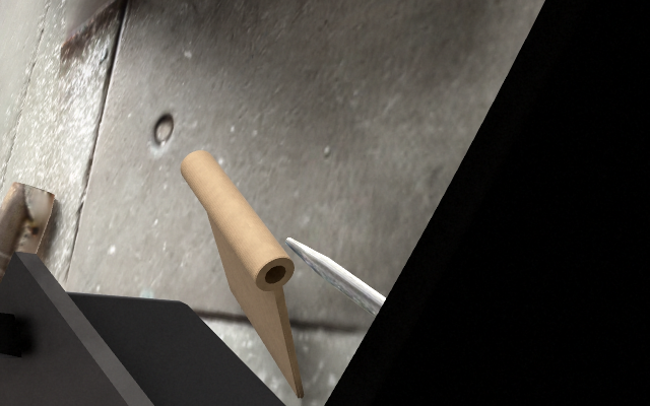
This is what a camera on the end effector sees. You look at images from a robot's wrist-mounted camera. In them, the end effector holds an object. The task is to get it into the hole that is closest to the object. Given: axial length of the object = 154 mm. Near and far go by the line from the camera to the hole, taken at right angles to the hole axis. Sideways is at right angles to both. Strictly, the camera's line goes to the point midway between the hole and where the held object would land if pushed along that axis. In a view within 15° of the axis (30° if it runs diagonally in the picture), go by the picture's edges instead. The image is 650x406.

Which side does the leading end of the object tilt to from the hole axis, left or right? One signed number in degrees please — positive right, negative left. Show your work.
Leading end at (288, 240)
30 mm back along its center line: (371, 300)
If it were straight, that would be at (347, 317)
The difference has a component of 29.2 px right
At about 4.3 px/mm, that's 29.2 / 4.3 = 6.8 mm
Its back end leans asin(6.8 / 30) = 13° that way, so its leading end points left
=> -13

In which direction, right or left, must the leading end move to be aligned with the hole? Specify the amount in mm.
Left, 8.1 mm

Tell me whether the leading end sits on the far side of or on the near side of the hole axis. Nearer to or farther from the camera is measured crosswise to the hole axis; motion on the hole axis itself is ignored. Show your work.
Leading end at (288, 240), hole at (275, 274)
Gap along the axis ≈ 1.5 mm
Pushed straight in, it lands at (285, 237)
Its miss has a component of 23.9 px to the near side
Scale that way ≈ 2.44 px/mm
Offset = 23.9 / 2.44 = 9.8 mm
=> Near side
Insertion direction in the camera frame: [-0.50, -0.55, 0.67]
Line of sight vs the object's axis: 54°
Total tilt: 14°
